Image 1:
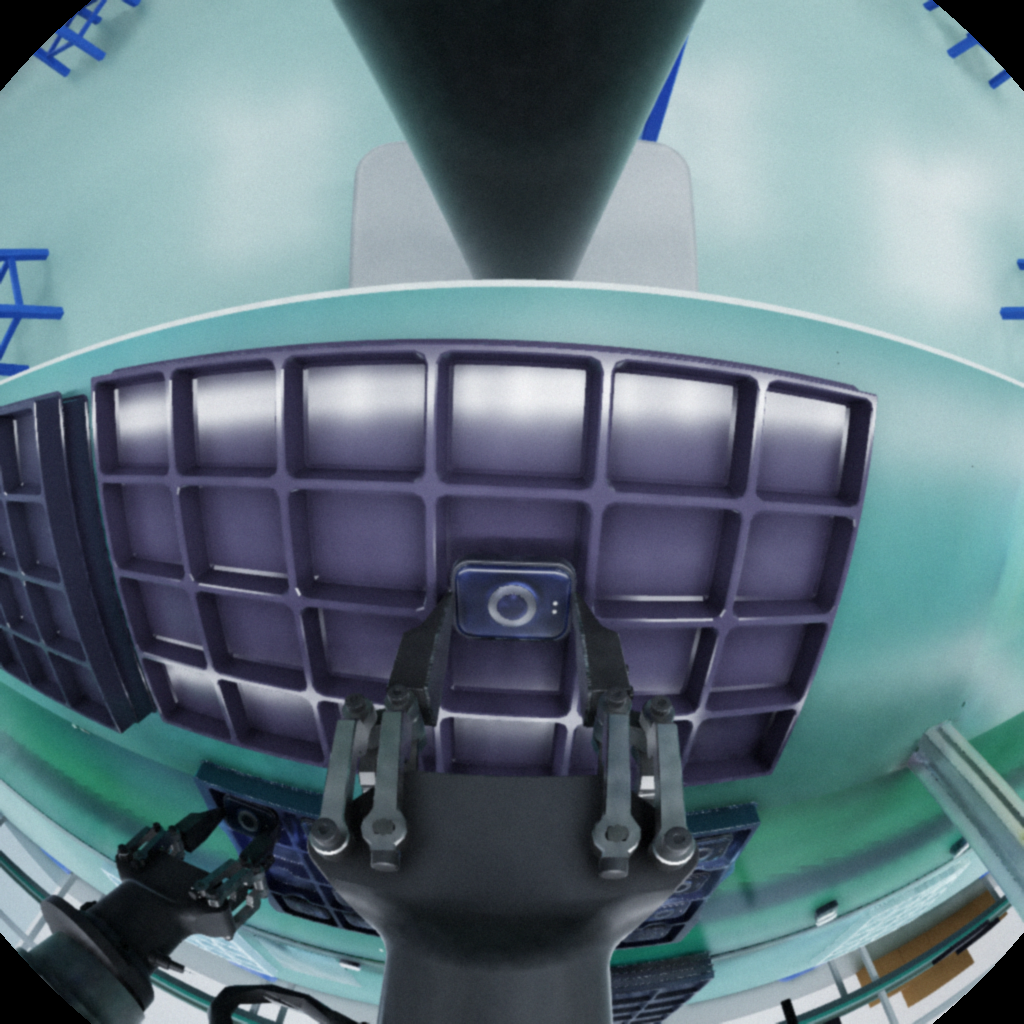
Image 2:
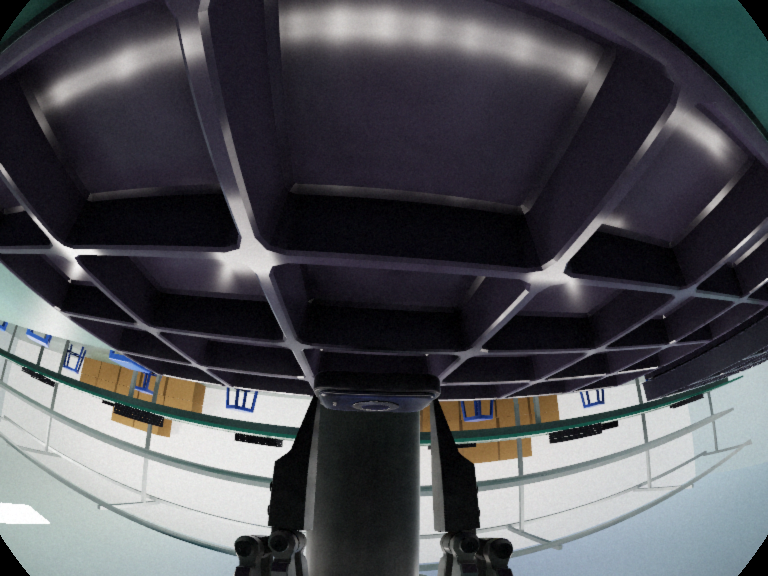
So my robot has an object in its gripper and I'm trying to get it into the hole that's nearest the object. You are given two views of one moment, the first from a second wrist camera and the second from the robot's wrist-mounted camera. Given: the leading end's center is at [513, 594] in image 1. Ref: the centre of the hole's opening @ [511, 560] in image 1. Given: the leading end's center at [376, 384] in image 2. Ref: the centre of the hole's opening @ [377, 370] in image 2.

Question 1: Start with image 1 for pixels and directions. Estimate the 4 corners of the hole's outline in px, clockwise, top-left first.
[434, 493], [593, 501], [581, 619], [435, 612]
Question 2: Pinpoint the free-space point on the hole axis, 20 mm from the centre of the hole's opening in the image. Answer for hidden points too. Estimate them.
[509, 578]
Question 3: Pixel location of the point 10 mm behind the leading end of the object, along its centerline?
[512, 606]
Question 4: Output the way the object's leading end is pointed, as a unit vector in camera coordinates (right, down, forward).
[0.03, -0.32, 0.95]
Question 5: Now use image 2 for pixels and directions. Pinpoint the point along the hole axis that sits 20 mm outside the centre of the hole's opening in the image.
[376, 411]
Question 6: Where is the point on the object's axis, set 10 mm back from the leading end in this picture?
[375, 406]
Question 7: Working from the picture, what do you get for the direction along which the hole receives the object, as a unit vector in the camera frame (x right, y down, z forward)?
[0.01, -0.87, 0.50]
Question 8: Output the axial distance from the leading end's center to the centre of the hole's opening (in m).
0.0095
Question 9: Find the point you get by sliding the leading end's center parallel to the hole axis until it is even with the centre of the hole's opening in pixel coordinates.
[376, 363]
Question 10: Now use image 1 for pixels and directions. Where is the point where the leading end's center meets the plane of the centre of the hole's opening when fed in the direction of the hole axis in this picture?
[513, 585]
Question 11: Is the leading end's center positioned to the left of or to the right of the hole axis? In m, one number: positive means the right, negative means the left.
+0.0019
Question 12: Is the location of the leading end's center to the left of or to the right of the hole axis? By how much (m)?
0.0019 m right
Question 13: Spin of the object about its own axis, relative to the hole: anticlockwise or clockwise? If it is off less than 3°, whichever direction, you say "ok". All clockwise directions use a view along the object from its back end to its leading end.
ok
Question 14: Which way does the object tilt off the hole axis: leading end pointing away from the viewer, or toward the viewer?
toward
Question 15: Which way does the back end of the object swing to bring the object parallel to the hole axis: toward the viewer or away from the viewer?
toward
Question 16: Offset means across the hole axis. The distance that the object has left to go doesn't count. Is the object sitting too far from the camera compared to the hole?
Yes
